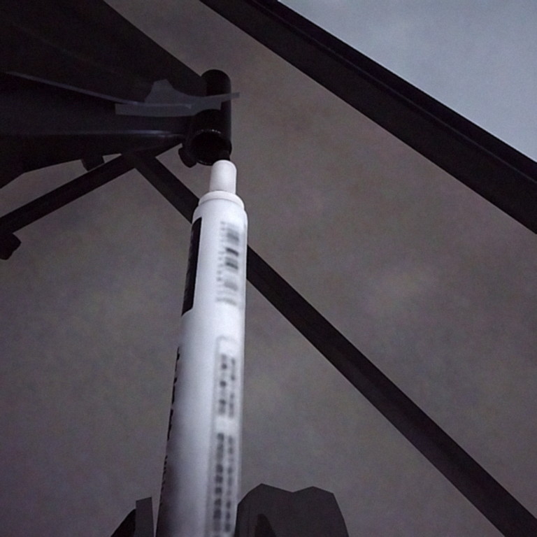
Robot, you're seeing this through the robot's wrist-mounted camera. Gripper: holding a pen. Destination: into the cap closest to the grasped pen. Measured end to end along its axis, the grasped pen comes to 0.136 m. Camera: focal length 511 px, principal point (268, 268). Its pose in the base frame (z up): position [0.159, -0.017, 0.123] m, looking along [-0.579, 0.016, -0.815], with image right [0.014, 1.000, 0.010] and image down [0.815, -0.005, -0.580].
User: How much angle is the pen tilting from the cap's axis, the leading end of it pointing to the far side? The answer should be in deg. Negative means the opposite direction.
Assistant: -3
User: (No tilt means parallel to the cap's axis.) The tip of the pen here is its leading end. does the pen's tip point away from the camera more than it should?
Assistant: no
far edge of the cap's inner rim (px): (207, 163)
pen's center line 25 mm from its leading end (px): (220, 212)
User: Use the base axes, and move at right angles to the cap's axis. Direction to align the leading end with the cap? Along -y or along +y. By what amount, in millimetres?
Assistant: 5.2 mm -y
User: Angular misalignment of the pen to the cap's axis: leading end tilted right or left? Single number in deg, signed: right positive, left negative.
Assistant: 0
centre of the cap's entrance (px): (208, 148)
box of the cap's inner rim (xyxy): [189, 132, 227, 163]
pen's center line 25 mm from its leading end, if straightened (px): (221, 209)
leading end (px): (225, 151)
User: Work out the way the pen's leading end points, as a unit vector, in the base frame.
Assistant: [-1.00, 0.01, -0.01]
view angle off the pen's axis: 42 degrees
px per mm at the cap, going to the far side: 2.6
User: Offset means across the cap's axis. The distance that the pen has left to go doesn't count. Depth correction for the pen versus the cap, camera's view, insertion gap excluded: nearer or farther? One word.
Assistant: farther
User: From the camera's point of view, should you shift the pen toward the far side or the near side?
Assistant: The far side
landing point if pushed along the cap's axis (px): (225, 145)
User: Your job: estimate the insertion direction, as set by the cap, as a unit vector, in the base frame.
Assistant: [-1.00, 0.00, -0.06]
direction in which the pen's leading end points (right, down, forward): [0.00, -0.81, 0.58]
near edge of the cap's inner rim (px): (209, 132)
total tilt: 3 degrees
